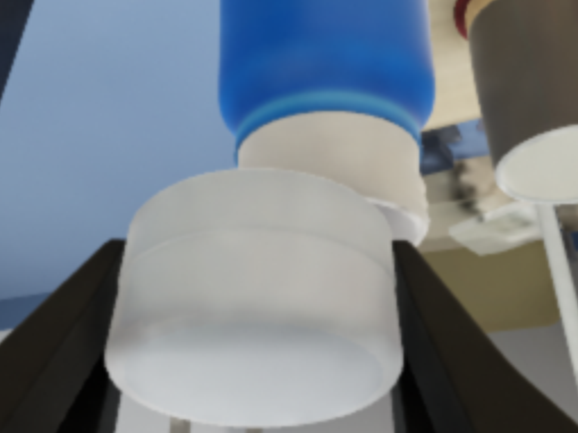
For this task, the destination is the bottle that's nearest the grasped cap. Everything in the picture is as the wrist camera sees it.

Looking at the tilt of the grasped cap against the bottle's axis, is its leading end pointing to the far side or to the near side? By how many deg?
8° to the far side
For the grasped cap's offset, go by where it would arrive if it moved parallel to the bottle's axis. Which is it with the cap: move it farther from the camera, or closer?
Move it farther from the camera, 13 mm.
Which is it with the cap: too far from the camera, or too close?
Too close to the camera, 13 mm.
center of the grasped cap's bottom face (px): [261, 243]
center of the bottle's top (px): [330, 236]
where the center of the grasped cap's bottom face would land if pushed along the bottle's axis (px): [262, 206]
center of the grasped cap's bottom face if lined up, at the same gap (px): [331, 270]
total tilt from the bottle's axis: 8°
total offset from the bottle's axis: 17 mm
